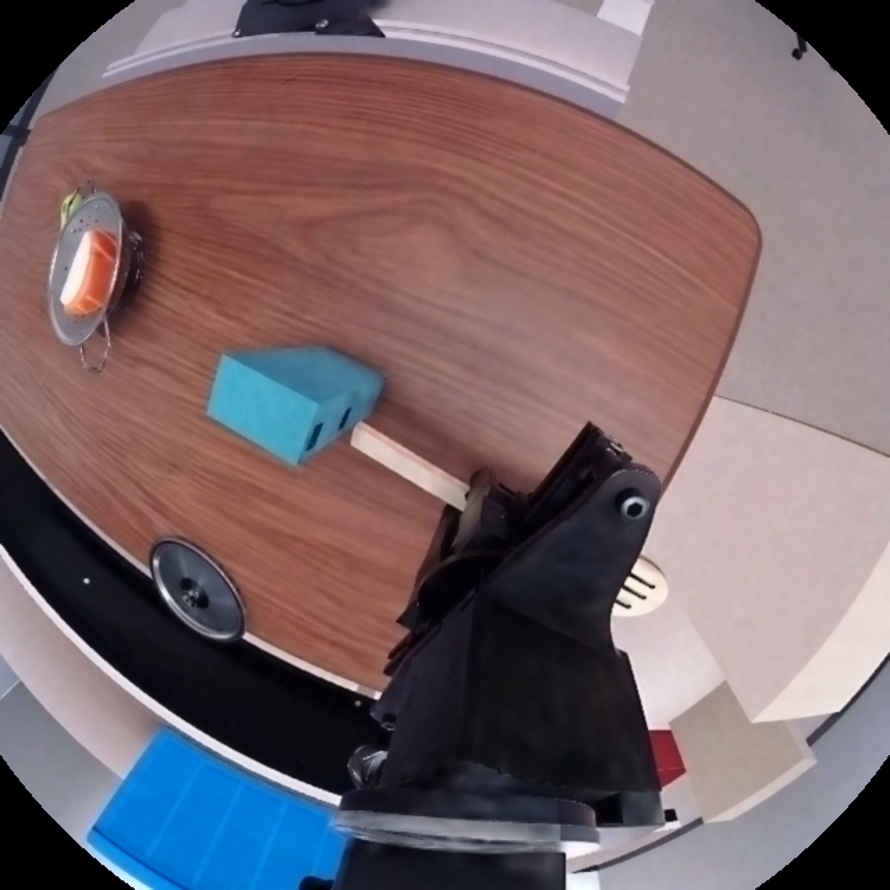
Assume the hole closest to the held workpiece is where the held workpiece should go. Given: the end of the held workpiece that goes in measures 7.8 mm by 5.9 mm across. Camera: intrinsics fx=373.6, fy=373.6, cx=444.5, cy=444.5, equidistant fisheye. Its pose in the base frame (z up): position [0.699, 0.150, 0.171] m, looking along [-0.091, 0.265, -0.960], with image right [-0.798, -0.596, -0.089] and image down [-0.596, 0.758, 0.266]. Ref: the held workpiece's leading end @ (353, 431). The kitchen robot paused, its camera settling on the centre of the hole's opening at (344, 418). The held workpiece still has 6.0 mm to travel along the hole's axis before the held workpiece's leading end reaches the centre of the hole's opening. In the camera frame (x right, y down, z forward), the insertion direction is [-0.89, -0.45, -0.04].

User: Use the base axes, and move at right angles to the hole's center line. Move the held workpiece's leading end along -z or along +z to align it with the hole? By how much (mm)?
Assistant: 5.6 mm -z
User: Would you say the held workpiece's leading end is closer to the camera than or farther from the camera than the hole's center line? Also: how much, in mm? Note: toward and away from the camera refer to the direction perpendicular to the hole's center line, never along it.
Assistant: Unclear from this view: probably between 11.0 mm closer and 1.0 mm closer. I'd look again from closer, or from another side.
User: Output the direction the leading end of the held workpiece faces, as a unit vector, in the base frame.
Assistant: [0.99, 0.11, -0.01]
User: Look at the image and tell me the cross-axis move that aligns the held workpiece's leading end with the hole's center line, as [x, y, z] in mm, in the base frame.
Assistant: [0.1, -0.6, -5.6]
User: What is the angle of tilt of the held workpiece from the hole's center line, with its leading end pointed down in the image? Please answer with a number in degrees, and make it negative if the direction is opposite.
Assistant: -4
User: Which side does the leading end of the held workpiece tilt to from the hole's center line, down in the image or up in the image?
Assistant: Up
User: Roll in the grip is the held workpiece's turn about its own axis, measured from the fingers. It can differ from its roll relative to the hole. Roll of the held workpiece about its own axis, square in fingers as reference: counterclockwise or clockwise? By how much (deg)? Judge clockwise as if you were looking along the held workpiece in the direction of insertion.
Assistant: Hard to tell from this view: probably between 4° clockwise and 26° counterclockwise. A closer look or another angle would help.
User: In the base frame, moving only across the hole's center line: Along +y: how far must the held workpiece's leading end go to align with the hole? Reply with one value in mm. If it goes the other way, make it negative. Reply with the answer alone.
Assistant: -0.6
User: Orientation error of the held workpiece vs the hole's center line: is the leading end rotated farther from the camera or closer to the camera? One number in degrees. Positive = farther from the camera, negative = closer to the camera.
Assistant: -1
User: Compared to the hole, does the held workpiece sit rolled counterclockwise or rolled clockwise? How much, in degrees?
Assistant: Can't tell exactly from this view: probably between 6° counterclockwise and 36° counterclockwise. I'd look again from closer, or from another side.
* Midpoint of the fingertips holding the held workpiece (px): (488, 507)
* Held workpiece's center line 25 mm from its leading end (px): (414, 468)
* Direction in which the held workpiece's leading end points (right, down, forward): [-0.86, -0.51, -0.05]
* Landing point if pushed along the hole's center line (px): (338, 423)
